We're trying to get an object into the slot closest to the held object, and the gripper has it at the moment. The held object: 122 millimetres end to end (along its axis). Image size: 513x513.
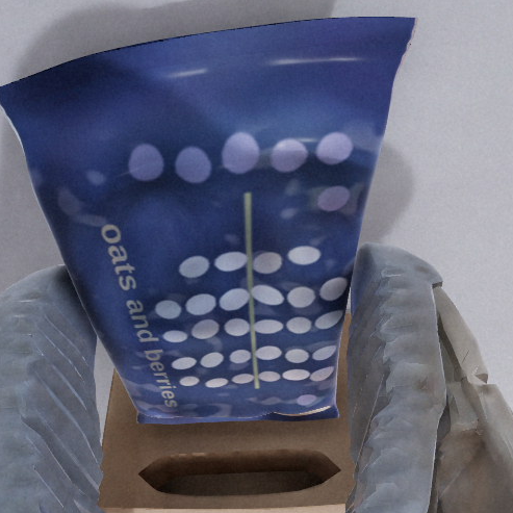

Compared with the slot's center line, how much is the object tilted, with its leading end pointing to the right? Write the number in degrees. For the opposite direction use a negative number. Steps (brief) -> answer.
Leading end at (236, 422)
50 mm back along its center line: (223, 330)
If it were straight, that would be at (225, 329)
The difference has a component of 2.2 px to the left
At about 4.18 px/mm, that's 2.2 / 4.18 = 0.5 mm
Its rear end leans asin(0.5 / 50) = 1° that way, so its leading end points to the right
Answer: 1
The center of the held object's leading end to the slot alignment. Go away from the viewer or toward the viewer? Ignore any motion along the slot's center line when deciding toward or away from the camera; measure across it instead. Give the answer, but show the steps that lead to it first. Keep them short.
Leading end at (236, 422), slot at (238, 473)
Gap along the axis ≈ 8.3 mm
Pushed straight in, it lands at (238, 433)
Its miss has a component of 39.5 px away from the viewer
Scale that way ≈ 2.7 px/mm
Offset = 39.5 / 2.7 = 14.6 mm
Answer: toward
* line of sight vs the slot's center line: 20 degrees
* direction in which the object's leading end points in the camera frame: [0.05, 0.63, 0.77]
